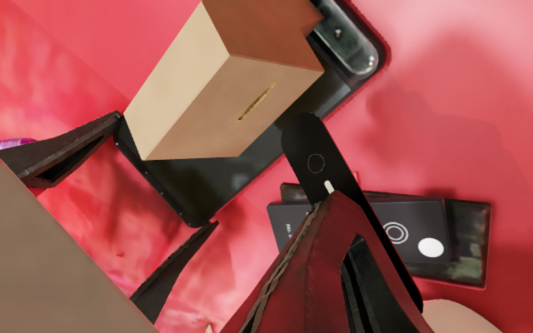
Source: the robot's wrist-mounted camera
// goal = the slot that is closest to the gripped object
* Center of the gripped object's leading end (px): [292, 118]
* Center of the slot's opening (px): [255, 103]
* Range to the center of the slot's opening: 15.9 cm
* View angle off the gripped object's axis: 68°
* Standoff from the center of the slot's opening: 11 mm
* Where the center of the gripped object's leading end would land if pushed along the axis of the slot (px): [278, 91]
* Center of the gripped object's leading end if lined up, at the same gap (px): [269, 130]

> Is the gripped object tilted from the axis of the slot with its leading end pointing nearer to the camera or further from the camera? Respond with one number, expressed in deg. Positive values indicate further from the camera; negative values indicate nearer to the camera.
-1

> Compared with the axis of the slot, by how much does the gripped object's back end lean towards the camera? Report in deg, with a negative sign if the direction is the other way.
-1

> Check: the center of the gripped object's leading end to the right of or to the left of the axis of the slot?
Right

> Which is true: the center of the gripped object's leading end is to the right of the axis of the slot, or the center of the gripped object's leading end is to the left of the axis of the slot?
Right
